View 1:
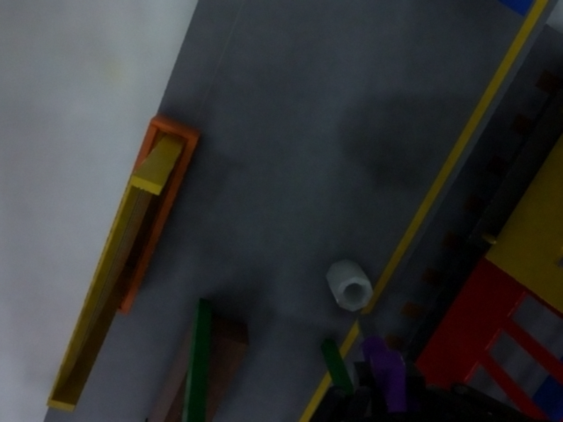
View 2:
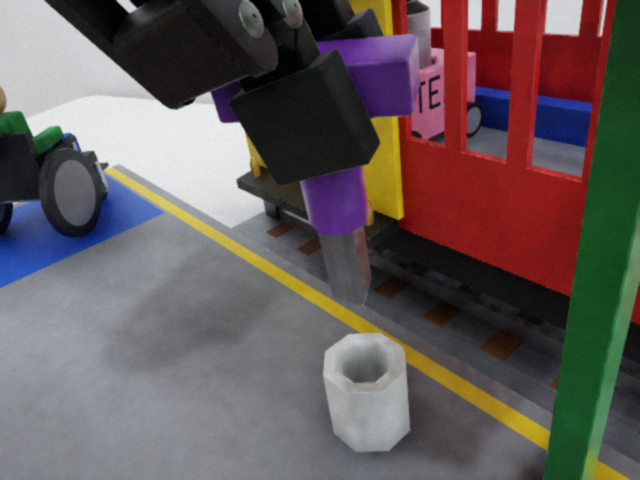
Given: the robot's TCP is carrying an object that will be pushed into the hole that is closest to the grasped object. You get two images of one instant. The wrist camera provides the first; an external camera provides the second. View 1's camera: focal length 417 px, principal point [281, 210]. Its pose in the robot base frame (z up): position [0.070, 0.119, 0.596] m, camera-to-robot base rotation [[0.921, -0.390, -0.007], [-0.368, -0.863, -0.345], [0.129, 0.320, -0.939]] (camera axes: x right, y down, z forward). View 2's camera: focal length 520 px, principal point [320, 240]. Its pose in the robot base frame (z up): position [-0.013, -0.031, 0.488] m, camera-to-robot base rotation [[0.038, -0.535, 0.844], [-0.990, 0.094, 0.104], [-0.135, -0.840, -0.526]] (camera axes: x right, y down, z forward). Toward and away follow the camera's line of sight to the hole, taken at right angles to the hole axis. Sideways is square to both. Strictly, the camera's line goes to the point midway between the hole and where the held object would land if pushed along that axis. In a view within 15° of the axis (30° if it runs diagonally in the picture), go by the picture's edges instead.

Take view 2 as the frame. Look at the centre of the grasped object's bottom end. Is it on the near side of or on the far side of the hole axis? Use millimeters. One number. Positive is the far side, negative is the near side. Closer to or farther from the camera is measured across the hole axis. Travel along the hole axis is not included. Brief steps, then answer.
View 2: leading end at [354, 296], hole at [364, 360]
View 1: leading end at [363, 317], hole at [354, 294]
Let g be the gap along the axis, d the offset away from view 2's camera, and s the offset to the right in view 2
s ≈ -0.5 mm
In view 2 it looks 15.3 mm out along the axis: 0.7 g + 0.71 d = 15.3
In view 1 it looks -2.1 mm across the axis (right is positive): 1.0 d - 0.07 s = -2.1
Solving: g = 24.0 mm, d = -2.1 mm
So: -2.1
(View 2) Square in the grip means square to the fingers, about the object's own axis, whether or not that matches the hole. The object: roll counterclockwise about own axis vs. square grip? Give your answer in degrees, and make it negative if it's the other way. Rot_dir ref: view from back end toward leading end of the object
6
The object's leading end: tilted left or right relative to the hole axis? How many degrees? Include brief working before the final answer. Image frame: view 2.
Leading end at [354, 296]
30 mm back along its center line: [335, 195]
If it were straight, that would be at [339, 186]
The difference has a component of 5.7 px left
At about 4.75 px/mm, that's 5.7 / 4.75 = 1.2 mm
Its back end leans asin(1.2 / 30) = 2° that way, so its leading end points right
So: Right, 2°
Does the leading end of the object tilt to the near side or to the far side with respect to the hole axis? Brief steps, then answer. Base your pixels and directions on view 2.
Leading end at [354, 296]
30 mm back along its center line: [335, 195]
If it were straight, that would be at [339, 186]
The difference has a component of 7.3 px to the near side
At about 2.14 px/mm, that's 7.3 / 2.14 = 3.4 mm
Its back end leans asin(3.4 / 30) = 7° that way, so its leading end points to the far side
So: Far side
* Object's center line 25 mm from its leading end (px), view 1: [373, 347]
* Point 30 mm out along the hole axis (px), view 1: [371, 323]
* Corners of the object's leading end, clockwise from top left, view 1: [356, 313], [369, 311], [370, 322], [357, 323]
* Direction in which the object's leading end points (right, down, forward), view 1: [-0.01, -0.33, 0.94]
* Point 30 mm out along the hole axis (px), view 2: [352, 271]
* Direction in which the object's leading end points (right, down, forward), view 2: [0.17, 0.77, 0.62]
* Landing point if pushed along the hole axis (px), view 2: [363, 366]
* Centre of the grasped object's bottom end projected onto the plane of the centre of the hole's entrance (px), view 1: [351, 295]
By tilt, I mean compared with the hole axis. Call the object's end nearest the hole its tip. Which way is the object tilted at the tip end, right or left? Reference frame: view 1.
Right
